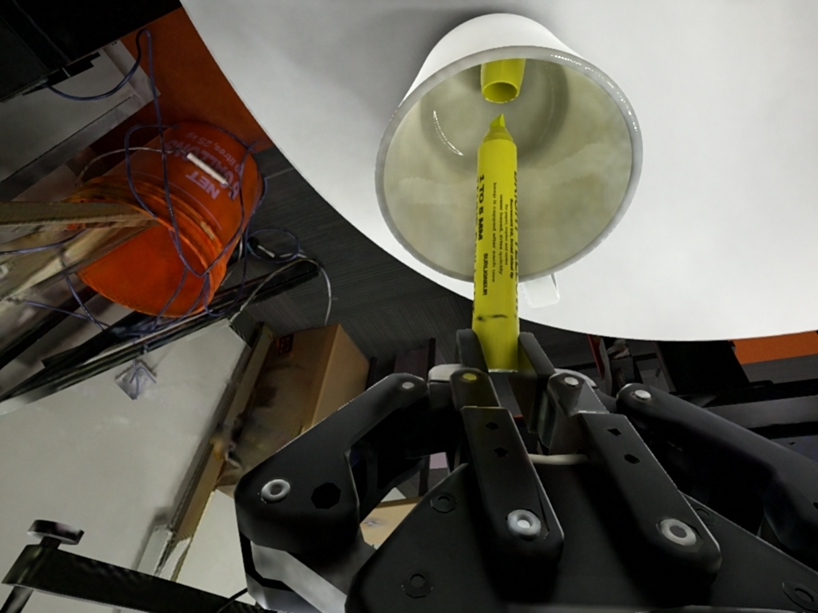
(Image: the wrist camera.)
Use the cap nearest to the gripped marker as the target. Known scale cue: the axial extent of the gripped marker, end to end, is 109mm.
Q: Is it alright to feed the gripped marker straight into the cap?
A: Not yet. Tilt the gripped marker's back end 4 deg to the left and 5 deg away from the viewer, pivoting on its leading end. Then slide it straight in.
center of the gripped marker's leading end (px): (498, 115)
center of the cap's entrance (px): (500, 92)
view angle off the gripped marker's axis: 55 deg
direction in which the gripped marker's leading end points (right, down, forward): [0.05, -0.98, 0.18]
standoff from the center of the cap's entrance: 11.8 mm
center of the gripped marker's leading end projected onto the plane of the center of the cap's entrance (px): (501, 89)
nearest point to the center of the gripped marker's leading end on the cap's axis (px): (497, 118)
